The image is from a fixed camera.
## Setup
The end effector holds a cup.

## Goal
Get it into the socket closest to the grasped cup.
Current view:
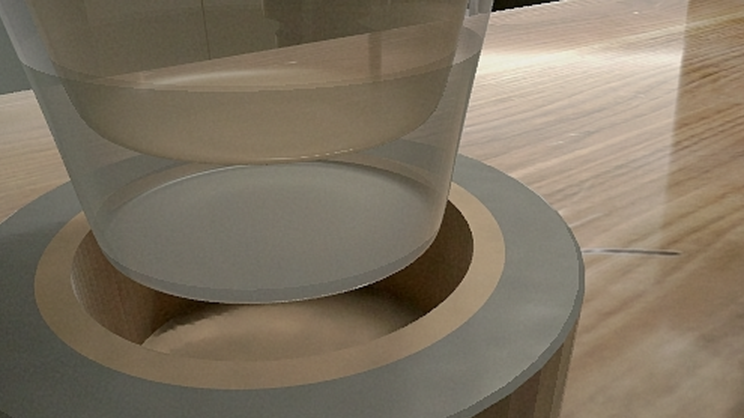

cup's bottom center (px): (276,220)

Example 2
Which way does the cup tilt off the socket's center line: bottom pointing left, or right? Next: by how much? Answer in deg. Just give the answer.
left, 1.1 deg
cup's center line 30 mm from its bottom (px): (262,47)
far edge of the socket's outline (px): (271,160)
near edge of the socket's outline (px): (291,359)
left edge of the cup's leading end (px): (103,231)
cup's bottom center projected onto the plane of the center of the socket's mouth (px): (277,236)
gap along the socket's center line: 3.3 mm
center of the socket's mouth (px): (279,235)

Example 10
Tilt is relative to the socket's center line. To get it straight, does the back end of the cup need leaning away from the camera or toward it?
Toward the camera

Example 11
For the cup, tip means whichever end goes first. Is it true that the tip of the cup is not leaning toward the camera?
No
